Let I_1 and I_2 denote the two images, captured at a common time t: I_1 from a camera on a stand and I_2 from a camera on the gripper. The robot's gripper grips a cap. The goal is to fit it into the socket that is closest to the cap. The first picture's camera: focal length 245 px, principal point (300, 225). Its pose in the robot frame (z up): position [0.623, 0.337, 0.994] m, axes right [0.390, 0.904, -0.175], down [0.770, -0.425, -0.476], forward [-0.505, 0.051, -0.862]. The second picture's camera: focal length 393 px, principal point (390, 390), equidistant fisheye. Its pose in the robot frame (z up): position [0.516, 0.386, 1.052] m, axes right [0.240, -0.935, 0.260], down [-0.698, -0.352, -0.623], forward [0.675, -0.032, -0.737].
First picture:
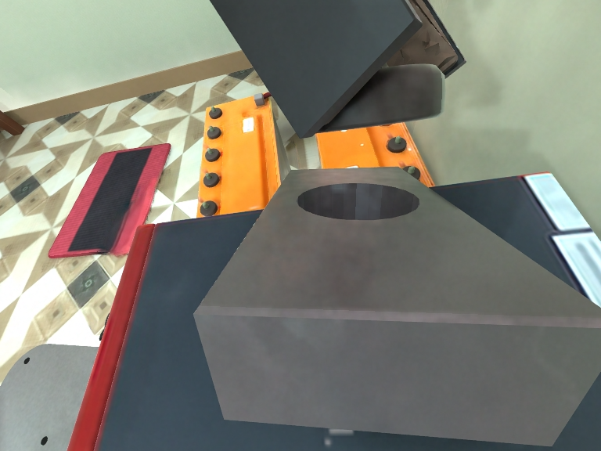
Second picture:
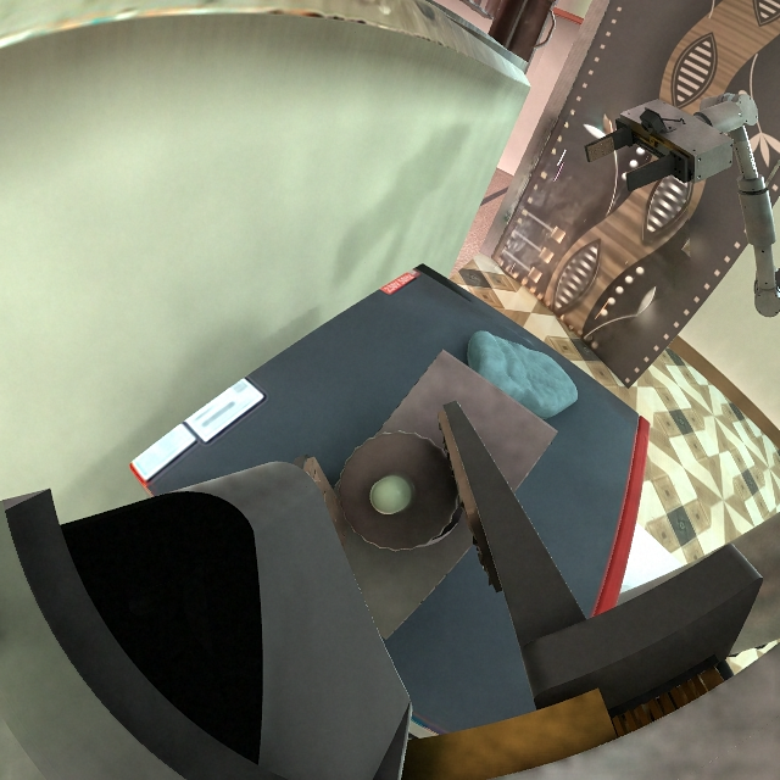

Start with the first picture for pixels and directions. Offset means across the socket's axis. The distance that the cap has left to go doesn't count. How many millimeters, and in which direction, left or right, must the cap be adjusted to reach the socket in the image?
2.3 mm, left
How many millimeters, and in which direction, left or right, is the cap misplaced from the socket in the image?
2.3 mm, right
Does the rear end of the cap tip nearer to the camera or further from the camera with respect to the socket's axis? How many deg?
further, 1 deg
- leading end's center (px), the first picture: (366, 125)
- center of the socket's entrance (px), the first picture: (355, 197)
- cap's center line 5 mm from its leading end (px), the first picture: (366, 105)
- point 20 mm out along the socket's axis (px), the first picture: (358, 129)
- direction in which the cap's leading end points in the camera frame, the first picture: [0.13, 0.92, 0.36]
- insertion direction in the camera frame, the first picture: [0.05, 0.91, 0.40]
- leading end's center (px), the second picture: (401, 489)
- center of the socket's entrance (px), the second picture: (413, 497)
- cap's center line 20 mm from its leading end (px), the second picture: (389, 495)
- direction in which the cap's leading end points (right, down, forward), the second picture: [0.18, 0.17, 0.97]
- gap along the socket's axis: 20.8 mm
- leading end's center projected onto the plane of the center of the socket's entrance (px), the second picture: (412, 489)
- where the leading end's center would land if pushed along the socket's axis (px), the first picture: (362, 199)
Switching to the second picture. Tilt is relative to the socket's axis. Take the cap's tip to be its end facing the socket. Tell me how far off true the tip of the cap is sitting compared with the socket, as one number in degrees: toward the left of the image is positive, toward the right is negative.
2°
